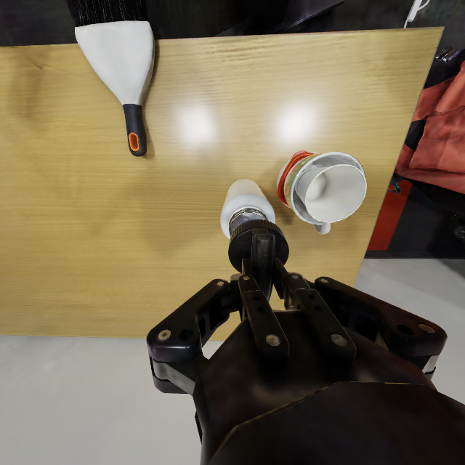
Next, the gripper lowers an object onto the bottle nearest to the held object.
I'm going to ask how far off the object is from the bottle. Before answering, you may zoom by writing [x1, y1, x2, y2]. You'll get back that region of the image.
[160, 180, 290, 310]
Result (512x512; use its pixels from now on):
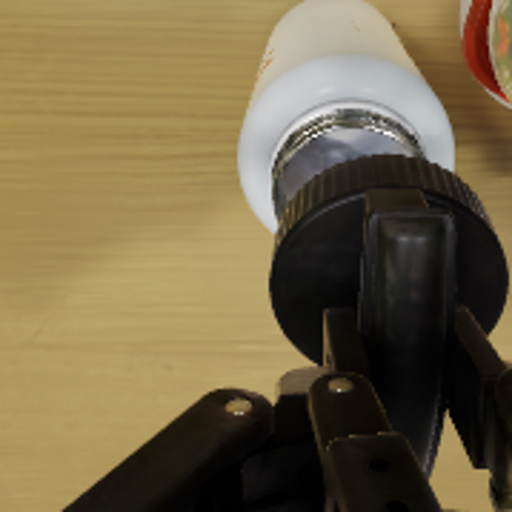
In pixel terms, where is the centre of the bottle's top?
[351, 199]
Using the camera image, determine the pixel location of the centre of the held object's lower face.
[381, 251]
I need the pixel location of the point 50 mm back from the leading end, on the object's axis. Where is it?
[396, 358]
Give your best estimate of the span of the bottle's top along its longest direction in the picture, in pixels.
160 px
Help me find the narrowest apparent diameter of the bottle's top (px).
144 px
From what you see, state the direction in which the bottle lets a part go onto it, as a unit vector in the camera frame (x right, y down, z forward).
[0.04, -0.41, 0.91]
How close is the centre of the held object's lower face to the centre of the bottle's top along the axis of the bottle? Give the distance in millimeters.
Unclear at this size: about 30 to 56 mm. A closer look would help.
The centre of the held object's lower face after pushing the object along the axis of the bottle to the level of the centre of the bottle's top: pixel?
[371, 200]
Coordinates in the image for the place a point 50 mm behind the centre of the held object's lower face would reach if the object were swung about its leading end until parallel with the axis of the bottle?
[400, 347]
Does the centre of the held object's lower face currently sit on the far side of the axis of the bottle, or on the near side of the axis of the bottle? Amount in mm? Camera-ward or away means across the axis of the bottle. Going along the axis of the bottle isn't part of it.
far side, 1.5 mm
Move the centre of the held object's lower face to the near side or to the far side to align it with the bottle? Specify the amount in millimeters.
near side, 1.5 mm
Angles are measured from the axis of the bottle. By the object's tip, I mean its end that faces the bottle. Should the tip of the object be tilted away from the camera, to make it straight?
Yes
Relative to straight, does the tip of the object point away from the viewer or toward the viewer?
toward
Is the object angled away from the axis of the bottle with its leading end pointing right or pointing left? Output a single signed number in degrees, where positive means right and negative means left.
1.5
